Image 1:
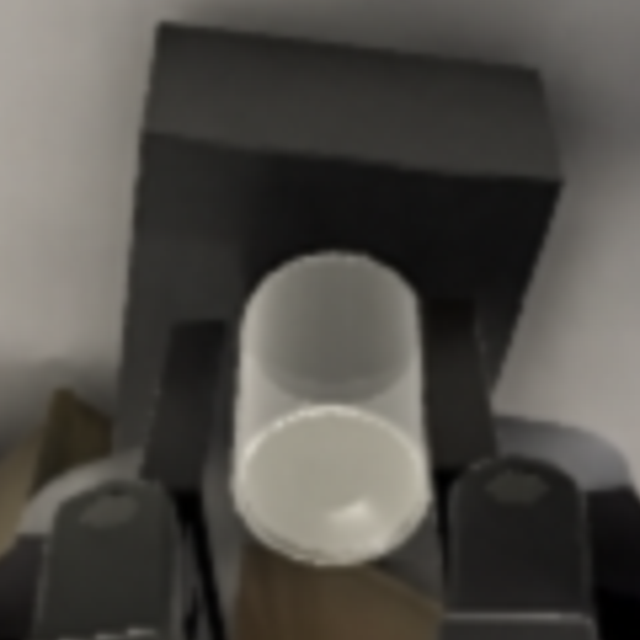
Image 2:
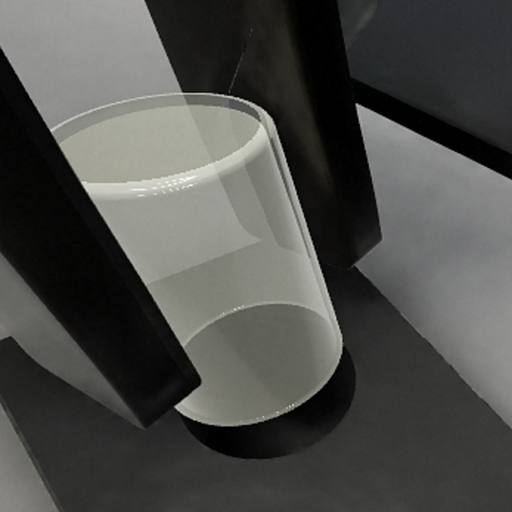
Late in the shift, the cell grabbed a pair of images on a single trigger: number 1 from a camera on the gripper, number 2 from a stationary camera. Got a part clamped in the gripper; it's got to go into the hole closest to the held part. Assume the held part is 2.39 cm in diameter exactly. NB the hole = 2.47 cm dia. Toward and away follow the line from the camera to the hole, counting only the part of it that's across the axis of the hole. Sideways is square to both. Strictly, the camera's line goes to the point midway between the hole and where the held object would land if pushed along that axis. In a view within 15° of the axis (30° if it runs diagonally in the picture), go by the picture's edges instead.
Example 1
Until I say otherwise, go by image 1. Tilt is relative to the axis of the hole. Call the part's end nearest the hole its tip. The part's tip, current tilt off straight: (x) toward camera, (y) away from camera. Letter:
y

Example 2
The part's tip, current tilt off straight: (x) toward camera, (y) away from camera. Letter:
y

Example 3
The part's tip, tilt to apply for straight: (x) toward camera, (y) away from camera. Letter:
x

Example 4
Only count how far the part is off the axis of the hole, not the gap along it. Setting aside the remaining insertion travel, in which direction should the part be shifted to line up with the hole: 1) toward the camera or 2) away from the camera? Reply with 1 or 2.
2

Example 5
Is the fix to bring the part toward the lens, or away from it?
Away from the lens, 1.9 mm.
